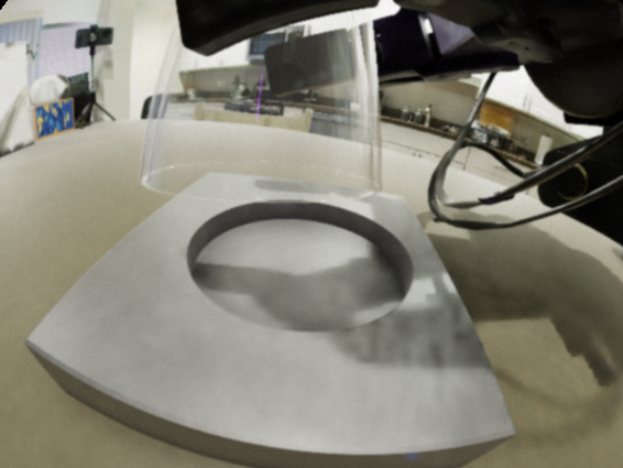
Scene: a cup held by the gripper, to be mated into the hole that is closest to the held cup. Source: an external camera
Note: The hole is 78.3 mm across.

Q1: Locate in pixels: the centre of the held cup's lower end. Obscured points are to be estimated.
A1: (260, 174)
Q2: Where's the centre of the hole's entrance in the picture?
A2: (302, 243)
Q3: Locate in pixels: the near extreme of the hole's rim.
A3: (309, 331)
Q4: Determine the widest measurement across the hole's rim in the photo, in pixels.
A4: 228 px
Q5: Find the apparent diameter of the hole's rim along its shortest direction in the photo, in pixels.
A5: 130 px
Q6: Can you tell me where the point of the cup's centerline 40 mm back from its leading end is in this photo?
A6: (271, 52)
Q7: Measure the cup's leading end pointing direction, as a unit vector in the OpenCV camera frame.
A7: [-0.10, 0.92, 0.38]
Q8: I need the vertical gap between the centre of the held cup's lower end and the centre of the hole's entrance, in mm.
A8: 22.5 mm
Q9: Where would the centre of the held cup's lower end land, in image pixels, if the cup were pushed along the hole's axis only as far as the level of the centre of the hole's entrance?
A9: (259, 234)
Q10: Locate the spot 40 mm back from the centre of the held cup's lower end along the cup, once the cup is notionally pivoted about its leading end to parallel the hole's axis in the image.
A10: (270, 47)
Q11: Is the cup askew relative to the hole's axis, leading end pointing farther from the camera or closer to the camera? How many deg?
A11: Closer, 8.6°
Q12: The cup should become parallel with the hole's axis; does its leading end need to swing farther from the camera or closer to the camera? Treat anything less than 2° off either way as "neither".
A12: Farther
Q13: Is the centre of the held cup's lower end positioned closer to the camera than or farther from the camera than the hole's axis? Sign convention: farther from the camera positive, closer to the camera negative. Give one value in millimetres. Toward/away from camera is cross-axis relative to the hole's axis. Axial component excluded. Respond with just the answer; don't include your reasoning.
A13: +4.1
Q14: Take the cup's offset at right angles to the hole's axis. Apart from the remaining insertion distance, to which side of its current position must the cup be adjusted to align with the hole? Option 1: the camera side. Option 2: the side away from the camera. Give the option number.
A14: 1
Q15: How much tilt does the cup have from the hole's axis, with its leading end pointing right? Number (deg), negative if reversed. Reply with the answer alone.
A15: +0.2
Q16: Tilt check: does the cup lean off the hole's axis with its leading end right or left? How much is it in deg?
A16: Right, 0.2°
